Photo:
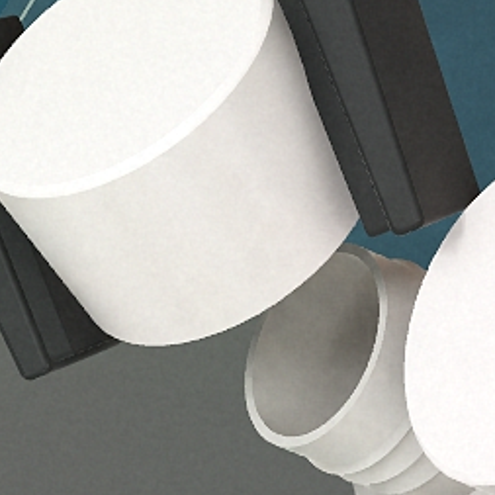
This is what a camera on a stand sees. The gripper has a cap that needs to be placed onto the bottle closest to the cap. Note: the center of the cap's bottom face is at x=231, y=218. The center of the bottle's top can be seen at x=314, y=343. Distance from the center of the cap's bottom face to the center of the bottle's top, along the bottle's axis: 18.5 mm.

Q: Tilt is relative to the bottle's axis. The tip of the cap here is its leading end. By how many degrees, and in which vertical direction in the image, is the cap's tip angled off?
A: 24.5° down

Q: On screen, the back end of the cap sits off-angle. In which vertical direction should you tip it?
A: Down

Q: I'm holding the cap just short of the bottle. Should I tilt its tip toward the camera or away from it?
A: Toward the camera.

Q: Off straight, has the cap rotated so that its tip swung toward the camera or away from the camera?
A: Away from the camera
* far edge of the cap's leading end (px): x=141, y=176
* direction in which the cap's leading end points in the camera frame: [0.47, 0.67, 0.58]
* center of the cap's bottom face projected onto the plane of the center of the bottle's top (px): x=349, y=269
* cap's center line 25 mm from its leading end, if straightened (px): x=64, y=145
